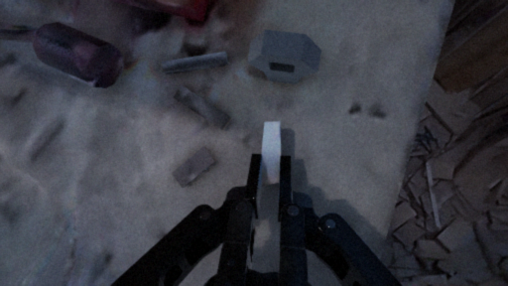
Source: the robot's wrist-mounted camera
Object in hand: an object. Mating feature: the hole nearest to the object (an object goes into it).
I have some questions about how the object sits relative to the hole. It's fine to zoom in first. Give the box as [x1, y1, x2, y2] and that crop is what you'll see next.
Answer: [140, 0, 320, 180]
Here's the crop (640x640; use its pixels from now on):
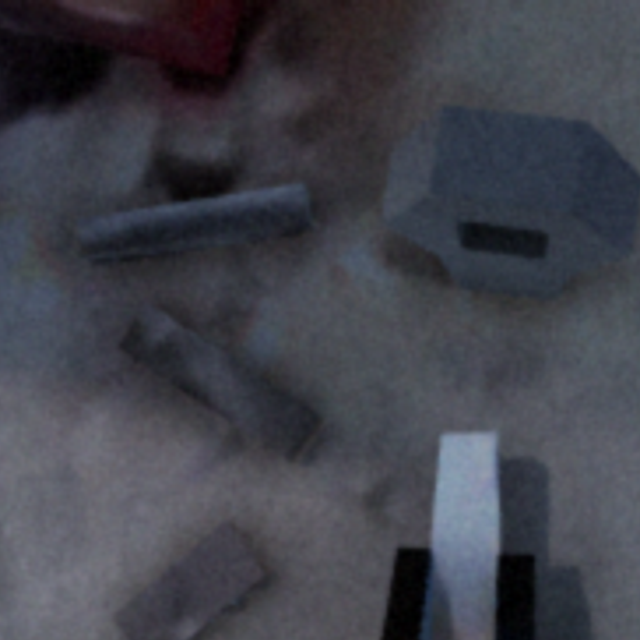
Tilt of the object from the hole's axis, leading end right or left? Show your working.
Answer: Leading end at (470, 430)
30 mm back along its center line: (464, 584)
If it were straight, that would be at (443, 584)
The difference has a component of 21.8 px right
At about 5.15 px/mm, that's 21.8 / 5.15 = 4.2 mm
Its rear end leans asin(4.2 / 30) = 8° that way, so its leading end points left
=> Left
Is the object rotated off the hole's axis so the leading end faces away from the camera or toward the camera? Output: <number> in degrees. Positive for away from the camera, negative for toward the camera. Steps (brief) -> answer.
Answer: If it were straight, the object would be seen about 85° from end-on
It's seen about 91° from end-on
Its rear end leans 91 - 85 = 6° away from the camera, so its leading end points toward the camera
=> -6
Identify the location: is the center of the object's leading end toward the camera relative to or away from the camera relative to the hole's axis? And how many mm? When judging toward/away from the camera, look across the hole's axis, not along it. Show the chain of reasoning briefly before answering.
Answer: Leading end at (470, 430), hole at (502, 240)
Gap along the axis ≈ 35.9 mm
Pushed straight in, it lands at (503, 244)
Its miss has a component of 3.0 px away from the camera
Scale that way ≈ 1.6 px/mm
Offset = 3.0 / 1.6 = 1.9 mm
=> Away, 1.9 mm
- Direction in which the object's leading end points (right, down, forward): [0.03, -0.99, -0.12]
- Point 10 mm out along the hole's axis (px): (493, 293)
